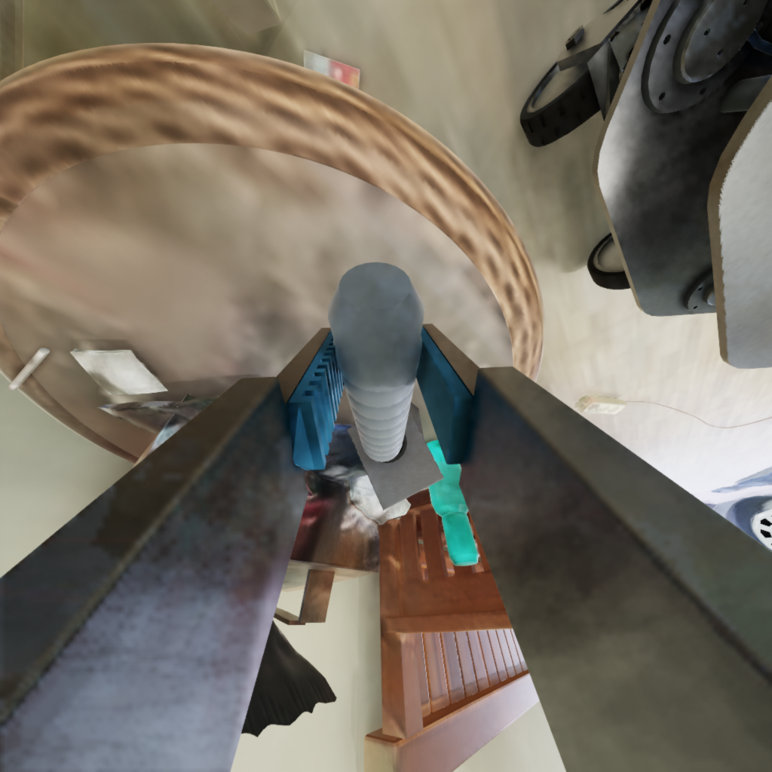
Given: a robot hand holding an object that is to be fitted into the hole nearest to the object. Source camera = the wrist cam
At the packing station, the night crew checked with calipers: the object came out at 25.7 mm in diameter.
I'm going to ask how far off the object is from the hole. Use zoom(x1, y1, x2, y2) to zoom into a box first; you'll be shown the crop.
zoom(260, 320, 460, 520)
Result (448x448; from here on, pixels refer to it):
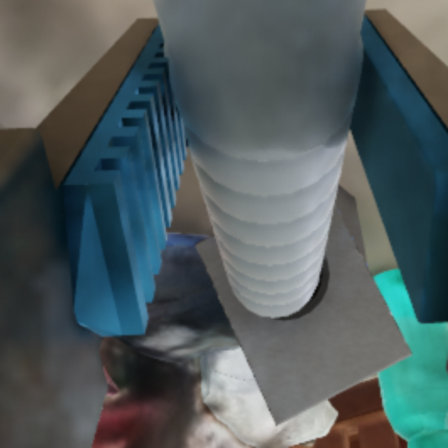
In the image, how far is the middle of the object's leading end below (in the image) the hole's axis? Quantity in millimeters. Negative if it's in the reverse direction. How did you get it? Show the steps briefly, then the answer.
Leading end at [274, 273], hole at [284, 273]
Gap along the axis ≈ 7.7 mm
Pushed straight in, it lands at [274, 273]
Its miss has a component of 0.3 px toward the bottom of the picture
Scale that way ≈ 3.37 px/mm
Offset = 0.3 / 3.37 = 0.1 mm
Answer: 0.1
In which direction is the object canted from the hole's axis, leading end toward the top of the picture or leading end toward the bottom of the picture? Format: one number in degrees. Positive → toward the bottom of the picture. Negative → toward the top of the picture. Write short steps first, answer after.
Leading end at [274, 273]
50 mm back along its center line: [270, 204]
If it were straight, that would be at [266, 276]
The difference has a component of 72.7 px toward the top of the picture
At about 4.93 px/mm, that's 72.7 / 4.93 = 14.7 mm
Its back end leans asin(14.7 / 50) = 17° that way, so its leading end points toward the bottom of the picture
Answer: 17
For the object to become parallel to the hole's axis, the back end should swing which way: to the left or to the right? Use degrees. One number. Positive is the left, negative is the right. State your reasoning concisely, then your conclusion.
Leading end at [274, 273]
50 mm back along its center line: [270, 204]
If it were straight, that would be at [266, 276]
The difference has a component of 3.2 px to the right
At about 4.89 px/mm, that's 3.2 / 4.89 = 0.7 mm
Its back end leans asin(0.7 / 50) = 1° that way, so its leading end points to the left
Answer: 1
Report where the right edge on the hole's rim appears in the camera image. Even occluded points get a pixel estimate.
[329, 273]
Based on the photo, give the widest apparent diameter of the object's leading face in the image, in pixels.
87
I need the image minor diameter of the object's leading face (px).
84
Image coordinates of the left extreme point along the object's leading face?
[230, 273]
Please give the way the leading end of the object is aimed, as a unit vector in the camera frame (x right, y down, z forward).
[0.00, 0.50, 0.87]
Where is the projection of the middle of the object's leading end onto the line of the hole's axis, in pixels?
[283, 273]
